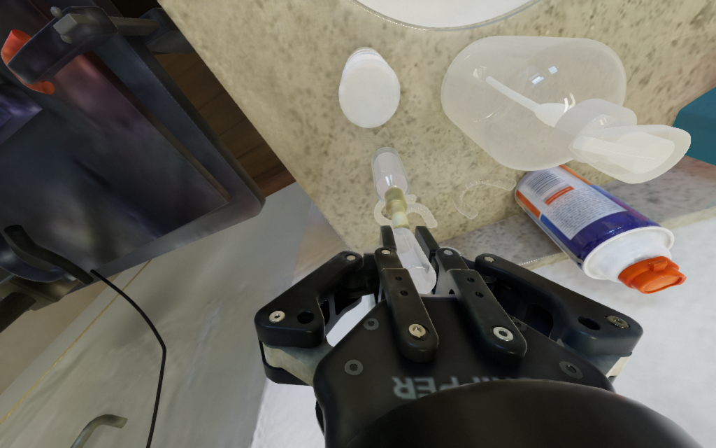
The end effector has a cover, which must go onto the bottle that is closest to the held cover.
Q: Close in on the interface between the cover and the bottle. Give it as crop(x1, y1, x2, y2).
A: crop(340, 190, 450, 300)
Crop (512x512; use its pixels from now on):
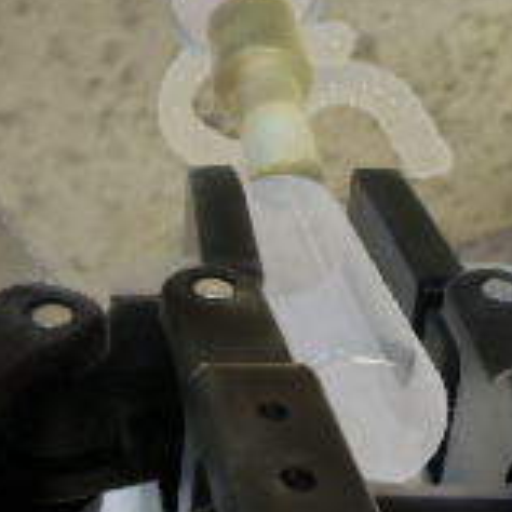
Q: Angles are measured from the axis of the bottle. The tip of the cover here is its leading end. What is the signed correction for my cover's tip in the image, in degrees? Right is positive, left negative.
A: 5°
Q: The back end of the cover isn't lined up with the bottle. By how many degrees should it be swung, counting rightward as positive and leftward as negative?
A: -5°
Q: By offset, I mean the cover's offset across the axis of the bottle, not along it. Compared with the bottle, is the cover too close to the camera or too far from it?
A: Too far
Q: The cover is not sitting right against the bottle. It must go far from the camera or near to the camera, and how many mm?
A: Near to the camera, by 2.1 mm.
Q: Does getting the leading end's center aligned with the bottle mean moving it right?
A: Yes
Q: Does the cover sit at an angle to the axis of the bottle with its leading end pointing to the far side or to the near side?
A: Far side
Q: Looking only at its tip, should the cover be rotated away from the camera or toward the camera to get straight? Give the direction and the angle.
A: Toward the camera, 20°
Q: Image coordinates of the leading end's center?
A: (279, 237)
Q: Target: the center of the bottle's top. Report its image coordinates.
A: (287, 186)
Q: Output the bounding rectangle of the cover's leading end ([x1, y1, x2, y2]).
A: [212, 175, 346, 297]
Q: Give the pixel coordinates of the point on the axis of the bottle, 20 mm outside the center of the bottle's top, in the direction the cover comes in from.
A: (307, 272)
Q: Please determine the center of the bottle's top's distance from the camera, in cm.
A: 18.4 cm
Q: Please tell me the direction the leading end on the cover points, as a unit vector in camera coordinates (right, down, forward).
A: [0.00, -0.31, 0.95]
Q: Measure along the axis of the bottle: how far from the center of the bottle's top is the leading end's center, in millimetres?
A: 9.3 mm
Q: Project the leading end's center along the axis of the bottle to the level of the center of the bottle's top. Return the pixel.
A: (271, 199)
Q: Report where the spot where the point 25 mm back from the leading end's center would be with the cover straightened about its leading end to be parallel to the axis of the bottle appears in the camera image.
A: (304, 357)
